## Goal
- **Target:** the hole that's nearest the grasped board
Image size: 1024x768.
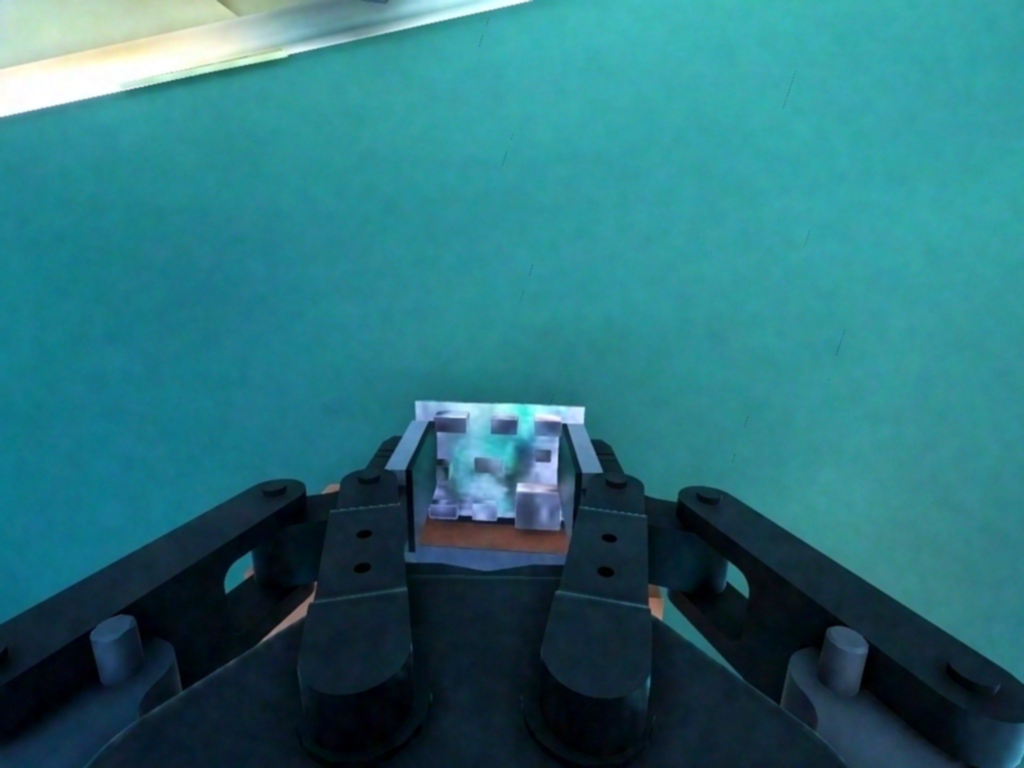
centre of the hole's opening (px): [507, 515]
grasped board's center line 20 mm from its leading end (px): [497, 463]
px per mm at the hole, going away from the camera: 1.4
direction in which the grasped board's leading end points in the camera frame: [-0.02, 0.97, 0.24]
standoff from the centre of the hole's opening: 1.8 mm
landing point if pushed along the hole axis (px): [496, 527]
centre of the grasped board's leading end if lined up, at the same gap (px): [507, 510]
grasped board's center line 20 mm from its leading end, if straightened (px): [498, 463]
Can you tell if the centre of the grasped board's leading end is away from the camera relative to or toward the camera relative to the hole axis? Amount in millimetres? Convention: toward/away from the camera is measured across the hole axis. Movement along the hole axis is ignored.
8.0 mm toward
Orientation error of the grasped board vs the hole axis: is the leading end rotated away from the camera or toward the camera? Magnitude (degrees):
0 degrees
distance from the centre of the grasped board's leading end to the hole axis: 8.7 mm
